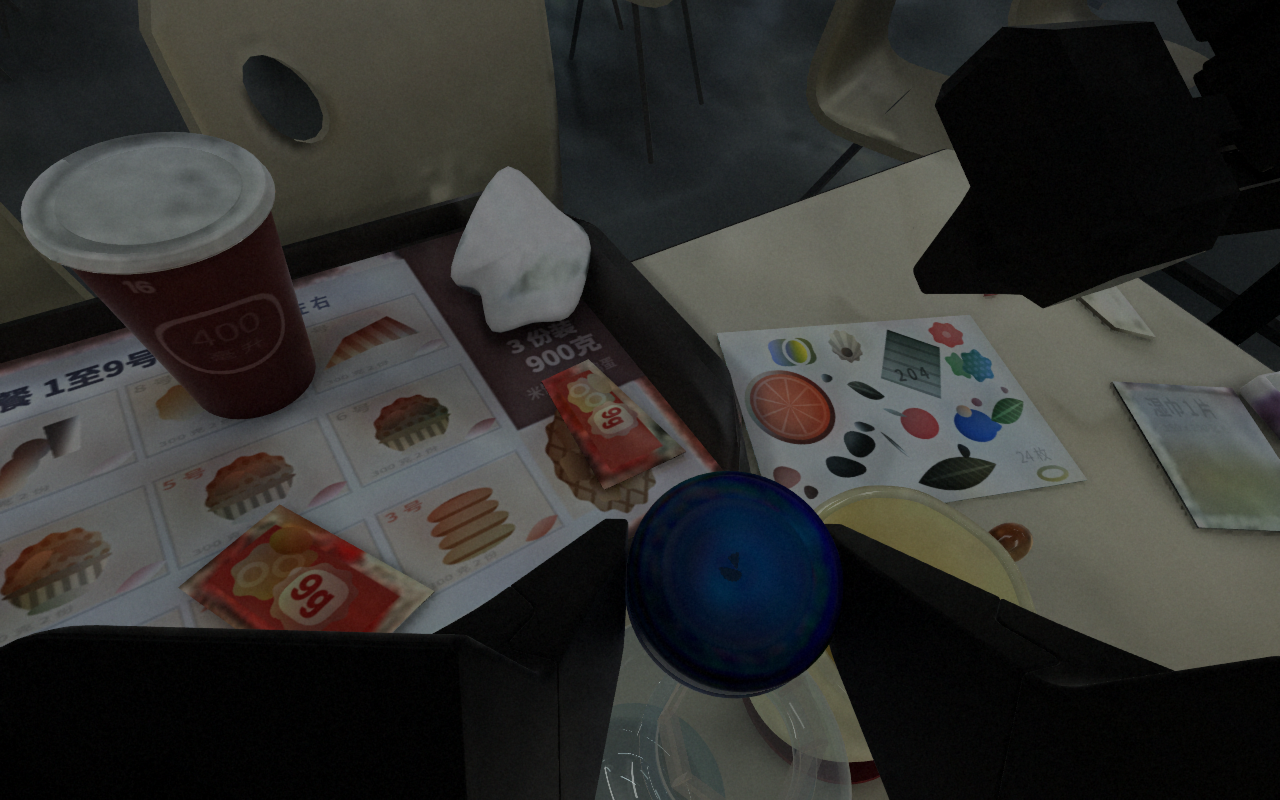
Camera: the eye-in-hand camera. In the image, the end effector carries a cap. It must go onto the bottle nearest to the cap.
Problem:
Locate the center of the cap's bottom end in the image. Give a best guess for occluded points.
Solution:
[723, 590]
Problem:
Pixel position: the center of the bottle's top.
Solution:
[748, 724]
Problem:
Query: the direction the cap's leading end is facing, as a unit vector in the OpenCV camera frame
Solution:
[-0.01, 0.46, 0.89]
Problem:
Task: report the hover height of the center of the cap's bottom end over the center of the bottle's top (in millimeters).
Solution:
14.2 mm
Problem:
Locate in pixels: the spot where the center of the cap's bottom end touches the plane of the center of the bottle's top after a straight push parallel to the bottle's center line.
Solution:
[704, 617]
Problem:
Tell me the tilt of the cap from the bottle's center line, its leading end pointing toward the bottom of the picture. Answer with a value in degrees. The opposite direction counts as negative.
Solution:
-10
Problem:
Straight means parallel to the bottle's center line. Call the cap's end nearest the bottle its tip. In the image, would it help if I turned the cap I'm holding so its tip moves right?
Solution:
No
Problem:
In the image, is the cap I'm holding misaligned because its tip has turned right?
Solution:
Yes
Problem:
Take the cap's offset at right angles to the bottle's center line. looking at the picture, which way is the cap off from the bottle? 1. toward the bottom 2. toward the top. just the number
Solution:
2
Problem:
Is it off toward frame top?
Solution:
Yes
